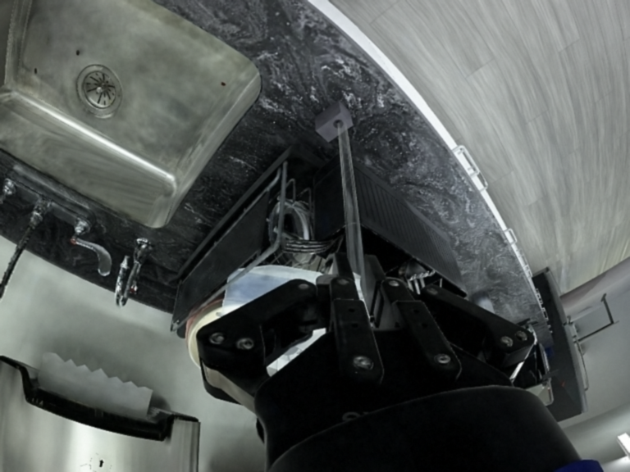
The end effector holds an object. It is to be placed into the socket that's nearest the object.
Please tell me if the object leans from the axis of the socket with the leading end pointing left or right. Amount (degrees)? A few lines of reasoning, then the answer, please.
Leading end at (341, 124)
50 mm back along its center line: (344, 147)
If it were straight, that would be at (346, 150)
The difference has a component of 1.1 px left
At about 1.04 px/mm, that's 1.1 / 1.04 = 1.1 mm
Its rear end leans asin(1.1 / 50) = 1° that way, so its leading end points right
Answer: 1° right
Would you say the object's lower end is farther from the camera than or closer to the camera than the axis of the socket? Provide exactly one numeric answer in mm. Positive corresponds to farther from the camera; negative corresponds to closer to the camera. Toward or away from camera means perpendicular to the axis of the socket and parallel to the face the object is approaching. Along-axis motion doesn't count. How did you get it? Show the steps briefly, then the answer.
Leading end at (341, 124), socket at (338, 124)
Gap along the axis ≈ 2.5 mm
Pushed straight in, it lands at (341, 123)
Its miss has a component of 0.1 px closer to the camera
Scale that way ≈ 0.76 px/mm
Offset = 0.1 / 0.76 = 0.1 mm
Answer: -0.1
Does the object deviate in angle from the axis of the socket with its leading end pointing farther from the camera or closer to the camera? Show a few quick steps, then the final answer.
If it were straight, the object would be seen about 31° from end-on
It's seen about 26° from end-on
Its rear end leans 31 - 26 = 5° closer to the camera, so its leading end points farther from the camera
Answer: Farther
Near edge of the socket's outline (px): (337, 119)
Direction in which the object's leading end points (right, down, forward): [0.03, -0.75, 0.66]
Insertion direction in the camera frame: [-0.01, -0.80, 0.60]
